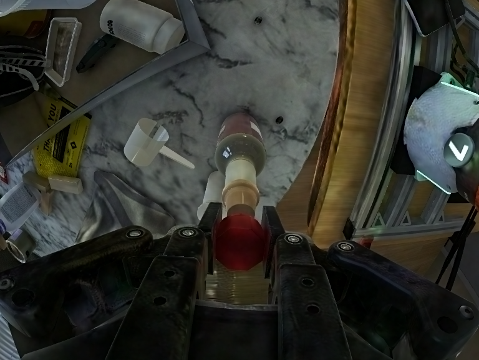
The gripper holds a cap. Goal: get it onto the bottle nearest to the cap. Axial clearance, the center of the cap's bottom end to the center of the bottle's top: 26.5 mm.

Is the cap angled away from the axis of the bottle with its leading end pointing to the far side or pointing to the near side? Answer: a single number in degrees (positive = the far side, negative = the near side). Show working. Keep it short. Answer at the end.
Leading end at [239, 234]
10 mm back along its center line: [239, 245]
If it were straight, that would be at [239, 249]
The difference has a component of 3.4 px to the near side
At about 1.44 px/mm, that's 3.4 / 1.44 = 2.4 mm
Its tail end leans asin(2.4 / 10) = 14° that way, so its leading end points to the far side
Answer: 14
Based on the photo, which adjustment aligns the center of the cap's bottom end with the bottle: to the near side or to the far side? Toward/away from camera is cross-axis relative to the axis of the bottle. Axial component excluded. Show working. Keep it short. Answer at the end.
Leading end at [239, 234], bottle at [240, 215]
Gap along the axis ≈ 26.5 mm
Pushed straight on, it lands at [239, 204]
Its miss has a component of 11.2 px to the near side
Scale that way ≈ 1.3 px/mm
Offset = 11.2 / 1.3 = 8.6 mm
Answer: Far side
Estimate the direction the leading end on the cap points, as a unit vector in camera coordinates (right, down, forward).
[0.02, -0.27, 0.96]
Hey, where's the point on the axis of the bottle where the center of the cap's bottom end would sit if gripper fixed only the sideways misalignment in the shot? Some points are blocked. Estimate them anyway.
[241, 246]
